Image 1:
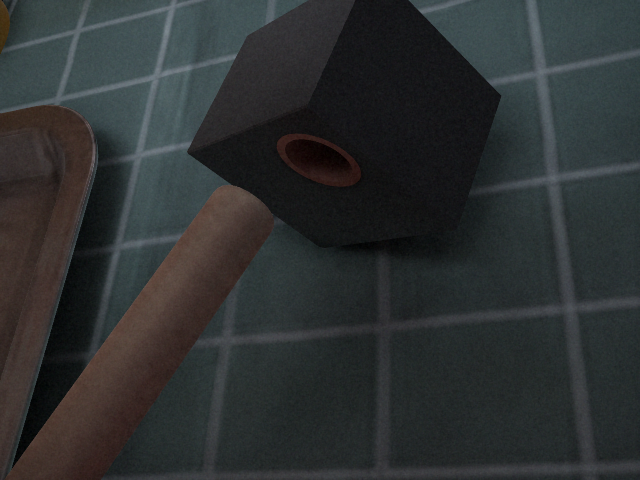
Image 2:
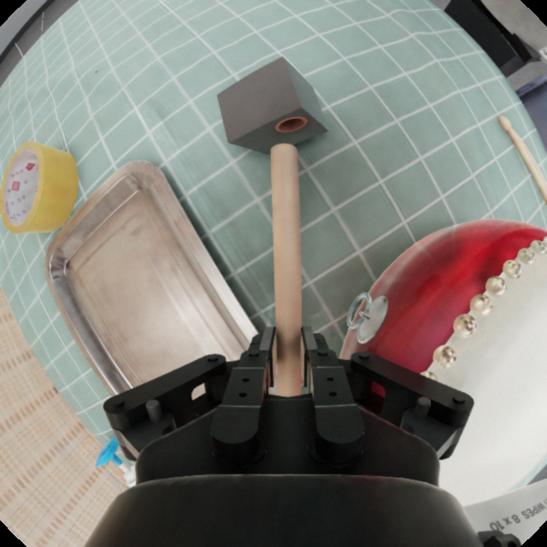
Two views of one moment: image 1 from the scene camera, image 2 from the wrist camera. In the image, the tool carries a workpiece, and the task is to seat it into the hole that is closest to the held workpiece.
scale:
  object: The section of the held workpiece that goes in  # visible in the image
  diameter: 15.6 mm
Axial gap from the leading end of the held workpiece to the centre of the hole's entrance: 15.6 mm
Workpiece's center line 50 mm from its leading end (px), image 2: (286, 229)
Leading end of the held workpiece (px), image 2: (283, 146)

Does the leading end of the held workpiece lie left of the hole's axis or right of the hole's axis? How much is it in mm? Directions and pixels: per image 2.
Left, 8.4 mm
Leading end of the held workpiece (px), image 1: (250, 200)
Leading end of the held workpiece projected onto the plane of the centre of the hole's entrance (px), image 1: (277, 144)
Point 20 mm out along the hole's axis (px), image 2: (299, 152)

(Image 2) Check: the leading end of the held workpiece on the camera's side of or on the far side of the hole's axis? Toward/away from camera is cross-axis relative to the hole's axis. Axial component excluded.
Camera's side

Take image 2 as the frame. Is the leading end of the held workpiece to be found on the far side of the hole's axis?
No
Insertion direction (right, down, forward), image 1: [0.35, -0.86, 0.38]
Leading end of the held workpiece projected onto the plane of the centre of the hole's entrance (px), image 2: (277, 124)
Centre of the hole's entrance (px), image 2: (291, 124)
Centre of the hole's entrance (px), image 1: (318, 161)
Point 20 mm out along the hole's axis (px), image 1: (286, 234)

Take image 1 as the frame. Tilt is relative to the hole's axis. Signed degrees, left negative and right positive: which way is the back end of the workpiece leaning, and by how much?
-10.1°

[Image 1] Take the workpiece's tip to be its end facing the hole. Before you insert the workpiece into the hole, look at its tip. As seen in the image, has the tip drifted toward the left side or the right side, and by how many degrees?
The right side, 10.1 degrees

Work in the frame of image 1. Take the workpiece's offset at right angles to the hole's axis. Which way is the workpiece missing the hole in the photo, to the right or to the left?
It's missing it to the left.
